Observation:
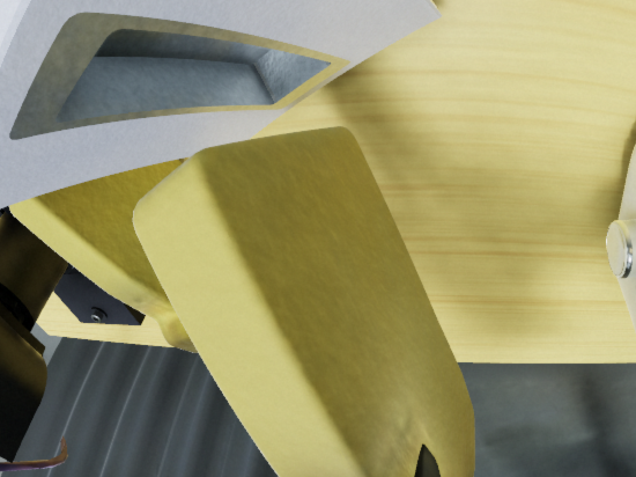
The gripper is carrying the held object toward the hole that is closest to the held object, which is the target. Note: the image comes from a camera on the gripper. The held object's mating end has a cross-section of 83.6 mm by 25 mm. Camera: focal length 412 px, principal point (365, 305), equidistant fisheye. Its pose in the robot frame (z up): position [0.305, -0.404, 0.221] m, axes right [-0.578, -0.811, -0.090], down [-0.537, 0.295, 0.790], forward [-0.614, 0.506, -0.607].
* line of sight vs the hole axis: 66°
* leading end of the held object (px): (259, 151)

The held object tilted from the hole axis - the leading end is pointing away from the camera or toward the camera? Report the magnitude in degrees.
3° toward

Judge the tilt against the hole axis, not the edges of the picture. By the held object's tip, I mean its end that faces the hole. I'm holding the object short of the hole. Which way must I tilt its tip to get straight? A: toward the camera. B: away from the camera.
B
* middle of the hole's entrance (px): (221, 77)

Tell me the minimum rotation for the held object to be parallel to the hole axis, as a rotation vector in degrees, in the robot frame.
[1, 2, 3]

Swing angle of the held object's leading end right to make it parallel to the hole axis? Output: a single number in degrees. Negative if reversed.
-1

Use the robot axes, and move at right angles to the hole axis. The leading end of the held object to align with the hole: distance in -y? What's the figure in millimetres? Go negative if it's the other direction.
6
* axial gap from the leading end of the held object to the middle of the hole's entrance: 21 mm

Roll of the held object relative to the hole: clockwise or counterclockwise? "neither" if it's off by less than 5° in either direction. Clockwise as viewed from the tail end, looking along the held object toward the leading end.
neither

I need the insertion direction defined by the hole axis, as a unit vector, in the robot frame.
[0.86, 0.00, -0.50]
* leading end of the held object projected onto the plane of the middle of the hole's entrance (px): (228, 91)

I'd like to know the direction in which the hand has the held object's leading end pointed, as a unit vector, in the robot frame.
[0.88, -0.05, -0.47]
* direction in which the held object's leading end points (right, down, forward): [-0.43, -0.86, -0.28]
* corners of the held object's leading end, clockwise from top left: (129, 203), (194, 147), (346, 123), (292, 154)

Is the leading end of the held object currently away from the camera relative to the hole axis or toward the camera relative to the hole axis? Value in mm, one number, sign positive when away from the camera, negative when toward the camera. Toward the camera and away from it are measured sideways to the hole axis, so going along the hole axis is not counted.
11

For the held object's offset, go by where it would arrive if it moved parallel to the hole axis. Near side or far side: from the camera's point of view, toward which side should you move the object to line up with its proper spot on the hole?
Near side
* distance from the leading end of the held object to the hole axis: 11 mm
